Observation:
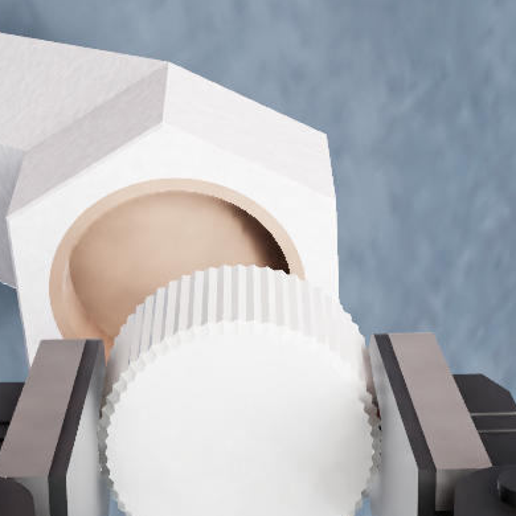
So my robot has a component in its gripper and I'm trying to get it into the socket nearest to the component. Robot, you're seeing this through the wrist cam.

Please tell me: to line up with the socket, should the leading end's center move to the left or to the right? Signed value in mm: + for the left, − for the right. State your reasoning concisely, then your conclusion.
Leading end at [239, 386], socket at [177, 293]
Gap along the axis ≈ 39.6 mm
Pushed straight in, it lands at [238, 225]
Its miss has a component of 58.5 px to the right
Scale that way ≈ 7.05 px/mm
Offset = 58.5 / 7.05 = 8.3 mm
=> 8.3
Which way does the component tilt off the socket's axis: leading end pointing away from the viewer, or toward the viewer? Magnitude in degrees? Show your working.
Leading end at [239, 386]
10 mm back along its center line: [239, 432]
If it were straight, that would be at [240, 438]
The difference has a component of 6.0 px toward the viewer
At about 7.53 px/mm, that's 6.0 / 7.53 = 0.8 mm
Its back end leans asin(0.8 / 10) = 5° that way, so its leading end points away from the viewer
=> 5° away
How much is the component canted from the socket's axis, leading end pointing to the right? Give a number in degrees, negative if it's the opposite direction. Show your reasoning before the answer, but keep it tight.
Leading end at [239, 386]
10 mm back along its center line: [239, 432]
If it were straight, that would be at [240, 438]
The difference has a component of 0.9 px to the left
At about 9.2 px/mm, that's 0.9 / 9.2 = 0.1 mm
Its back end leans asin(0.1 / 10) = 1° that way, so its leading end points to the right
=> 1
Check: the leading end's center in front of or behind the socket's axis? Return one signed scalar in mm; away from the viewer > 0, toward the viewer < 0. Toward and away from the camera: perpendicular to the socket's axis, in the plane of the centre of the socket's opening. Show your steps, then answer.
Leading end at [239, 386], socket at [177, 293]
Gap along the axis ≈ 39.6 mm
Pushed straight in, it lands at [238, 225]
Its miss has a component of 70.0 px toward the viewer
Scale that way ≈ 6.15 px/mm
Offset = 70.0 / 6.15 = 11.4 mm
=> -11.4
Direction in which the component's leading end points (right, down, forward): [0.00, -0.38, 0.93]
